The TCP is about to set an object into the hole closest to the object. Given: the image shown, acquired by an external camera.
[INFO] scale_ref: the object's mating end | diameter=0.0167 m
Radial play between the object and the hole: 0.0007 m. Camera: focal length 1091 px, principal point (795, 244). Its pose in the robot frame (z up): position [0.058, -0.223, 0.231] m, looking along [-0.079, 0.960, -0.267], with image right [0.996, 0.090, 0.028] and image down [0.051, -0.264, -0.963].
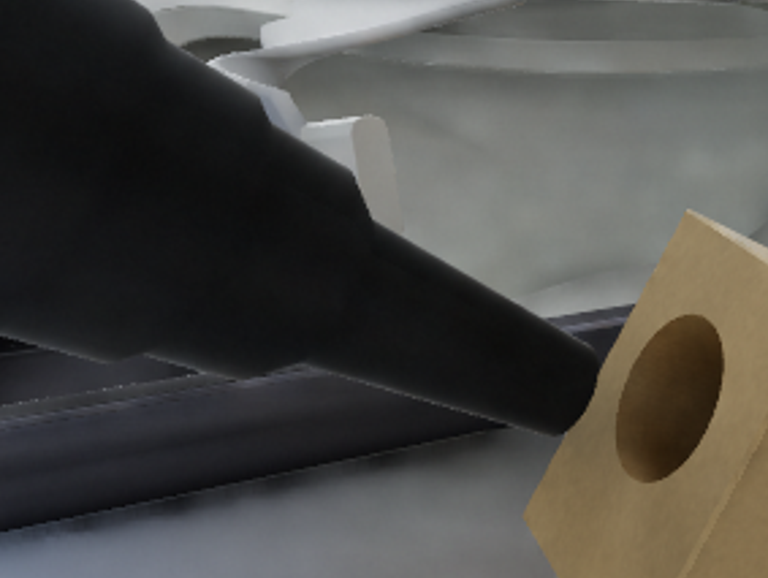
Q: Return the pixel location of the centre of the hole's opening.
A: (667, 396)

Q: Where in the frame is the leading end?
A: (566, 389)

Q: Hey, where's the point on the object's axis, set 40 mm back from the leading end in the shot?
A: (167, 218)

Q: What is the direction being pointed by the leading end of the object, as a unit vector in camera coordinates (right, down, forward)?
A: [0.66, 0.42, 0.62]

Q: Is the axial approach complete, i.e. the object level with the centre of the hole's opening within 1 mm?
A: No

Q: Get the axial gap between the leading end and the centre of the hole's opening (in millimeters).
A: 9 mm

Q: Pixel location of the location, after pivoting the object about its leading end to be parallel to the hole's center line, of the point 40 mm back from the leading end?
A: (147, 242)

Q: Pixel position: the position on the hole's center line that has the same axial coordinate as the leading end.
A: (595, 369)

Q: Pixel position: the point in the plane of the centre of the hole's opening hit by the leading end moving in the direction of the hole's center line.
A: (638, 414)

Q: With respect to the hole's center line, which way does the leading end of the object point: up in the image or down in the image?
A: Down

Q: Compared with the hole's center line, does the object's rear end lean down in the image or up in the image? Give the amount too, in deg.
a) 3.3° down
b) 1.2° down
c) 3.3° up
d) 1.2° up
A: c

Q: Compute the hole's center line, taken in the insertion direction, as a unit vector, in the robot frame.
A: [0.70, 0.52, -0.49]

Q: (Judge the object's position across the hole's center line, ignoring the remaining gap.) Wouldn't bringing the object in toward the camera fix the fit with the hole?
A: Yes

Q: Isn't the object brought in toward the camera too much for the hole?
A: No

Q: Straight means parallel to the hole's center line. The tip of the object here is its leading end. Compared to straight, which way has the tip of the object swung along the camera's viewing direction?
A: Away from the camera

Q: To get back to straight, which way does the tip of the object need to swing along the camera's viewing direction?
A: Toward the camera

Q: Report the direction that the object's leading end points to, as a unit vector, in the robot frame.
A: [0.63, 0.54, -0.55]

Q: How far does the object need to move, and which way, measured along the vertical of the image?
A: 3 mm toward the top

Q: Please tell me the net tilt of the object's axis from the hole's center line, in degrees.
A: 5.1°
